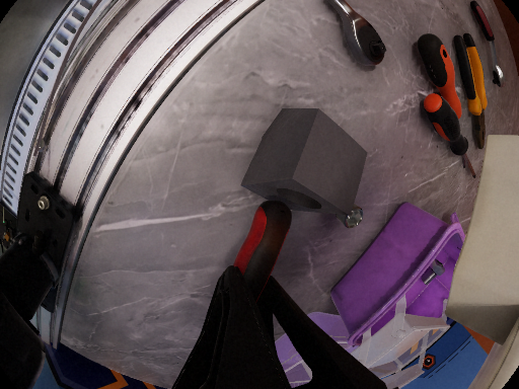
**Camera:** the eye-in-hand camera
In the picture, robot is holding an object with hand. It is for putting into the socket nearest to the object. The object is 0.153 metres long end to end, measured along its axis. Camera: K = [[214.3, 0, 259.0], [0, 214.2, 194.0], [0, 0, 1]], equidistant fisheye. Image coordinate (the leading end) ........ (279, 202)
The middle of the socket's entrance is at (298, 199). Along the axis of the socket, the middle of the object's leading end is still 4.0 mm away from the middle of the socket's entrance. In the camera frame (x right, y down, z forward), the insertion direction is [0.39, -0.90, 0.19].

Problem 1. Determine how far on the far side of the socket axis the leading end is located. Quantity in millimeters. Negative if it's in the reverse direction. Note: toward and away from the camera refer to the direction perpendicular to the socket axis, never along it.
7

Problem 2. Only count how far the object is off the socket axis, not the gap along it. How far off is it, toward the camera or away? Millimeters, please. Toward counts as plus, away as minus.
-7 mm

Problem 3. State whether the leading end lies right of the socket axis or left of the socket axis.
left

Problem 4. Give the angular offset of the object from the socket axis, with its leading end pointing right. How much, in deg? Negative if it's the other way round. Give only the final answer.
-1

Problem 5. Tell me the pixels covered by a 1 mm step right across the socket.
2.0

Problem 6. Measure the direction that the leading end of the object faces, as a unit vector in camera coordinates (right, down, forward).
[0.38, -0.89, 0.25]

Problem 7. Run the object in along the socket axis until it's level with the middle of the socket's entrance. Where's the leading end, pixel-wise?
(282, 195)

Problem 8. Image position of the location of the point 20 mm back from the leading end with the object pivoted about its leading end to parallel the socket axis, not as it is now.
(265, 236)
